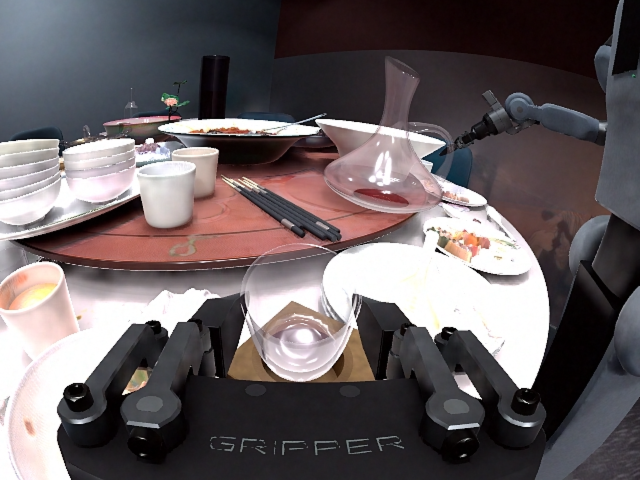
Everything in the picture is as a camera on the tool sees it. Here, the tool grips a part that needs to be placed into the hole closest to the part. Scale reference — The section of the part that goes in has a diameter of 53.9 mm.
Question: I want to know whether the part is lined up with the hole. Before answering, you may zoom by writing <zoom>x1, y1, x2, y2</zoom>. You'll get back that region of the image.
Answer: <zoom>200, 190, 460, 450</zoom>
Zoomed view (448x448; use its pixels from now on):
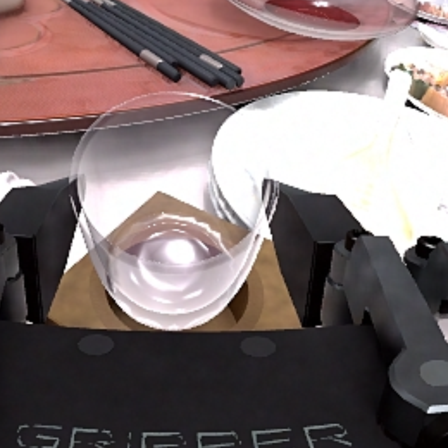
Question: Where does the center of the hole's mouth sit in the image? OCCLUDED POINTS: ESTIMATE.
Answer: [177, 285]
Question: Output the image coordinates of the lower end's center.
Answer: [172, 268]
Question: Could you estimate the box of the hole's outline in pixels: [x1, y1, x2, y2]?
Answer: [104, 236, 248, 344]
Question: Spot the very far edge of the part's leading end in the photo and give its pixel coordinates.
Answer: [178, 210]
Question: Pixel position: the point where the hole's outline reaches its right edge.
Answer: [248, 292]
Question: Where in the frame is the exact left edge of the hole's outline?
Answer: [105, 276]
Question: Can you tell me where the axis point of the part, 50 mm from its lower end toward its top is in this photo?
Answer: [173, 205]
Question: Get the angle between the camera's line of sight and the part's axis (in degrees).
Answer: 21.0 deg
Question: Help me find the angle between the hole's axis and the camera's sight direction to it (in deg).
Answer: 41.1 deg
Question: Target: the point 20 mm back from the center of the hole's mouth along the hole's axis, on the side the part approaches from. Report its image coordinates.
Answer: [181, 250]
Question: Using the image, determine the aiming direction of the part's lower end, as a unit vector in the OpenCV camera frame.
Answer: [-0.07, 0.66, 0.75]
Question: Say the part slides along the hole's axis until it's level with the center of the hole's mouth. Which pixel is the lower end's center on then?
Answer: [170, 285]
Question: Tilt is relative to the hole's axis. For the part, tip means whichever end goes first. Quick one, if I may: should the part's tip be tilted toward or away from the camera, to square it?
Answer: Toward
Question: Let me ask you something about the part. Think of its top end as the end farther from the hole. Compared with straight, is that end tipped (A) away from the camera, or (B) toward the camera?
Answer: B
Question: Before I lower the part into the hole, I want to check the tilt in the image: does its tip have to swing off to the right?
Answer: No
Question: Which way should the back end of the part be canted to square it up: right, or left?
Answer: It should be canted right.
